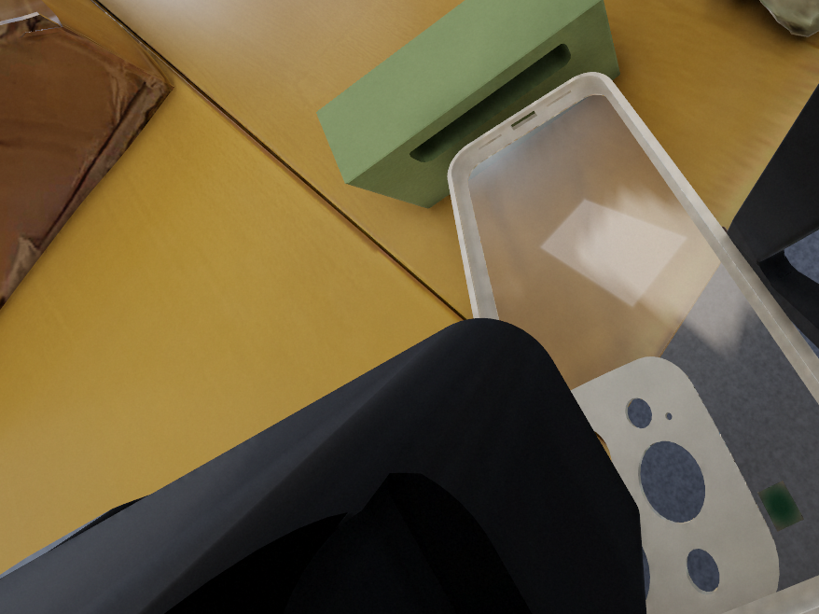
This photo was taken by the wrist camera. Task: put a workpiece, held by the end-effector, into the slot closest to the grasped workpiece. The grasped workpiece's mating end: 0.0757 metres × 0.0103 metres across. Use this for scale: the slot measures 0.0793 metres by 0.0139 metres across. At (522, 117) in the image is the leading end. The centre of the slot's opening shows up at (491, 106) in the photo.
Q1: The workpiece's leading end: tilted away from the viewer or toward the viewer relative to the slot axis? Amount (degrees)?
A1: 20° away
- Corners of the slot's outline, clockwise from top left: (406, 155), (565, 40), (573, 59), (426, 164)
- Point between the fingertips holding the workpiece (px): (614, 329)
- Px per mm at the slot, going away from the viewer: 1.4
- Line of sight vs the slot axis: 55°
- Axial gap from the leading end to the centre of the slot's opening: 11.9 mm
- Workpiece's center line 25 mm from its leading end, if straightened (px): (552, 164)
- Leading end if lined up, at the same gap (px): (504, 127)
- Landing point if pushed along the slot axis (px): (508, 96)
